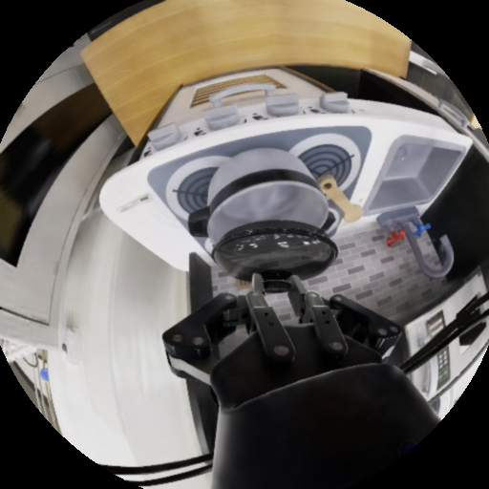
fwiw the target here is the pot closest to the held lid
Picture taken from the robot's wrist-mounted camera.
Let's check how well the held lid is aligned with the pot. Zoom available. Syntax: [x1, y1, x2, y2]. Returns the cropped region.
[160, 110, 400, 350]
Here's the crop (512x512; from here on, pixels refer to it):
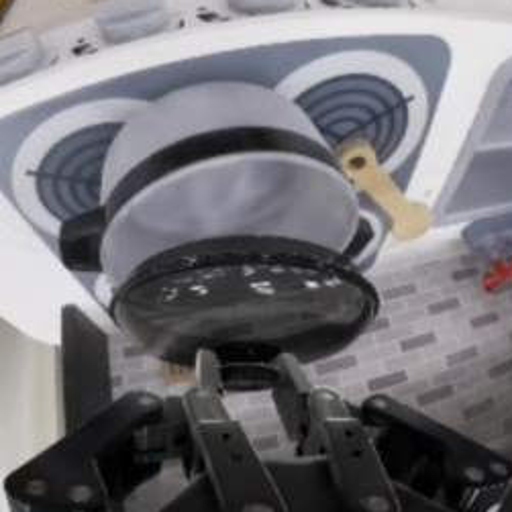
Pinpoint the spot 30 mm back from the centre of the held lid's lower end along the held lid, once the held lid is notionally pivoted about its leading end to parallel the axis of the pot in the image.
(258, 363)
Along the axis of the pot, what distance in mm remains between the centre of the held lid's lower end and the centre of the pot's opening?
21.9 mm
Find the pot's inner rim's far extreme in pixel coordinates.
(247, 303)
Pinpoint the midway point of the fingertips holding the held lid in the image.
(242, 371)
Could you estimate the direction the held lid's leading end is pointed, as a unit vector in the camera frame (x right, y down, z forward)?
[0.05, -0.90, 0.44]
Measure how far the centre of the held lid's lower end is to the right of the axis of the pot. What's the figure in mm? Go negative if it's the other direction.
-1.3
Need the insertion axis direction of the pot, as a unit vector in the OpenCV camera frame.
[-0.14, -0.87, 0.47]
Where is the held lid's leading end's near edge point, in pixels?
(227, 235)
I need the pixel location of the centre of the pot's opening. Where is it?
(235, 254)
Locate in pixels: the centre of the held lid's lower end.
(244, 301)
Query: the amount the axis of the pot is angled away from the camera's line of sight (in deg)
59°
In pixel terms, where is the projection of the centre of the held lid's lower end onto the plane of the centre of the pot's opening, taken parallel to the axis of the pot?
(234, 261)
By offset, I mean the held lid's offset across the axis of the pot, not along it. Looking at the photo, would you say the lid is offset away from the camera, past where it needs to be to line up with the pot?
Yes
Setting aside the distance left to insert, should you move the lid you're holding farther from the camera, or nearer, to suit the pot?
Nearer
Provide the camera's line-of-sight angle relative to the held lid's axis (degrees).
66°
